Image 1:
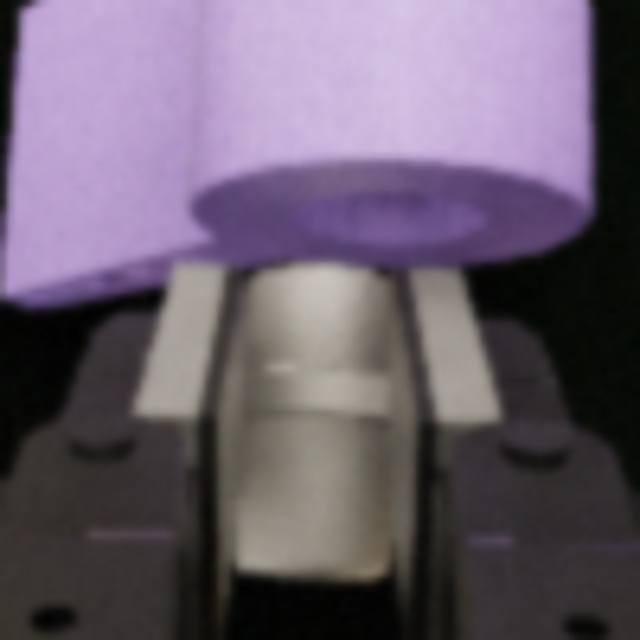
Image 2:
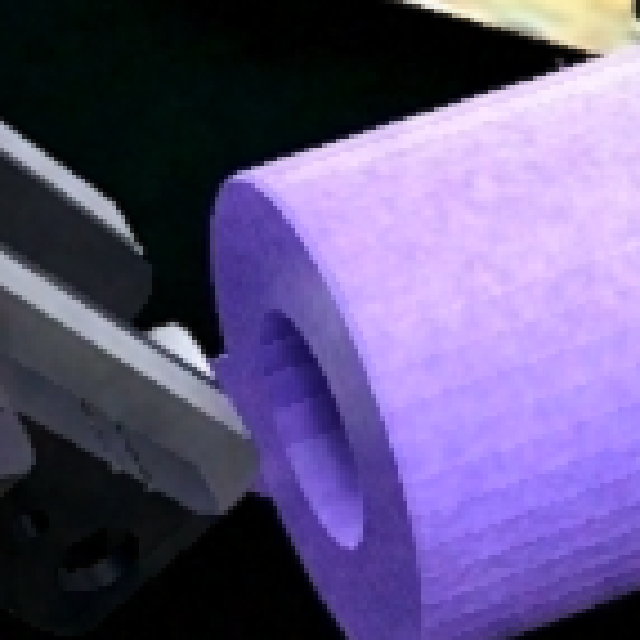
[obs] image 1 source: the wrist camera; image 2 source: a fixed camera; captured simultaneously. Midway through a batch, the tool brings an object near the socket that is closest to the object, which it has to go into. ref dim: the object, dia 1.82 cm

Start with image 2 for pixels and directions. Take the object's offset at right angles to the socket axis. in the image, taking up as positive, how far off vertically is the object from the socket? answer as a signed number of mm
+4.0 mm

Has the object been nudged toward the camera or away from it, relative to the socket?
Away from it
